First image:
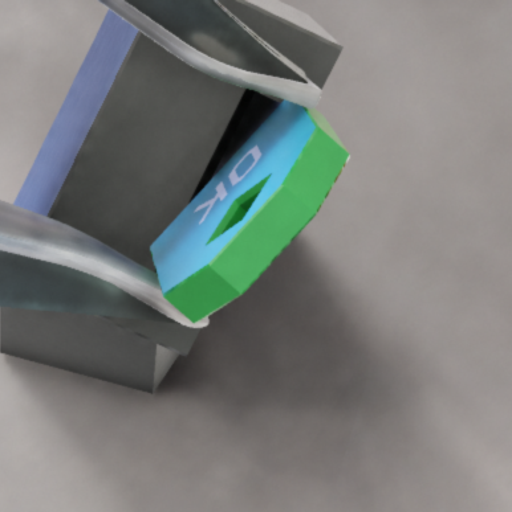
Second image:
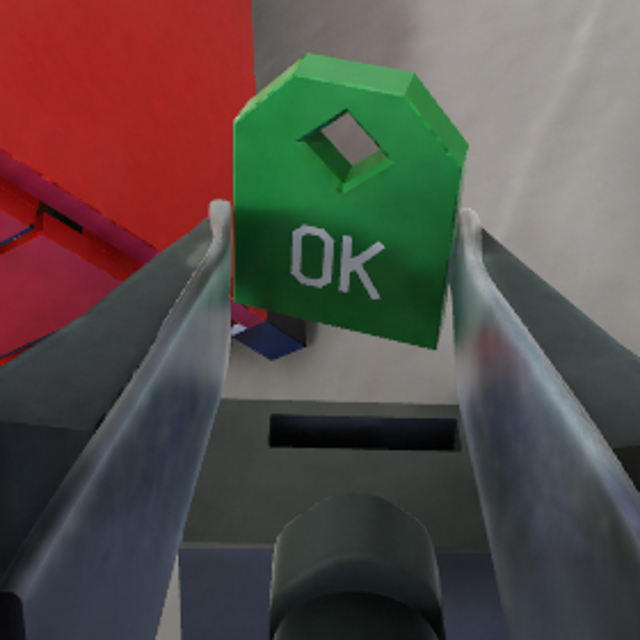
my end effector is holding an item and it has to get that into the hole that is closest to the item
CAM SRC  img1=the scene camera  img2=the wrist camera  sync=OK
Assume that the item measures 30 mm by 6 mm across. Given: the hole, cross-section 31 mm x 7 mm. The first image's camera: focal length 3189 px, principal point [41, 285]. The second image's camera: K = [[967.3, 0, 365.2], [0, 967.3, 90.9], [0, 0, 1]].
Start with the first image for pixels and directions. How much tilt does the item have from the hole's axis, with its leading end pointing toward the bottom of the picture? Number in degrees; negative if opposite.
2
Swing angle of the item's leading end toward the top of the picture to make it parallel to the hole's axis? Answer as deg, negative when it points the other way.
2
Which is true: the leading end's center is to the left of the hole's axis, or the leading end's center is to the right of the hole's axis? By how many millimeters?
2 mm left
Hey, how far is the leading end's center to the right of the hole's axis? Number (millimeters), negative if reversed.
-2
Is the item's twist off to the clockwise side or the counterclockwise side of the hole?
clockwise
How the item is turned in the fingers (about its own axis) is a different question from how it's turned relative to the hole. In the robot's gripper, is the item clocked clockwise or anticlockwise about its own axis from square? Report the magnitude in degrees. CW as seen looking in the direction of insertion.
15 deg clockwise
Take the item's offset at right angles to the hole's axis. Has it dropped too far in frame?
No
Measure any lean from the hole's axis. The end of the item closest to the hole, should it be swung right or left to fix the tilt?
It should be swung left.
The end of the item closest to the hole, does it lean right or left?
It leans right.
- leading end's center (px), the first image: [236, 182]
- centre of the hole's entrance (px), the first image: [220, 190]
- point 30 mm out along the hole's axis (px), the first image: [253, 236]
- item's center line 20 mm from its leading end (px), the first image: [248, 209]
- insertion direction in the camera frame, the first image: [-0.10, -0.24, 0.97]
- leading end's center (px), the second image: [338, 313]
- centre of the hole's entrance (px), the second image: [364, 432]
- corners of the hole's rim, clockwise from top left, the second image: [270, 414], [457, 419], [462, 451], [267, 447]
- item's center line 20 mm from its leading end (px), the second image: [346, 202]
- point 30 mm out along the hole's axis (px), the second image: [376, 282]
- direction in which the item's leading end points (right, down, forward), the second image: [-0.06, 0.86, 0.51]
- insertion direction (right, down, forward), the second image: [-0.06, 0.90, 0.44]
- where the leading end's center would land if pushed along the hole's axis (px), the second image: [330, 456]
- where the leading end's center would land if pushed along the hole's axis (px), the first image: [207, 142]
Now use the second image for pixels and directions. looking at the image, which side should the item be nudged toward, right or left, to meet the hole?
right
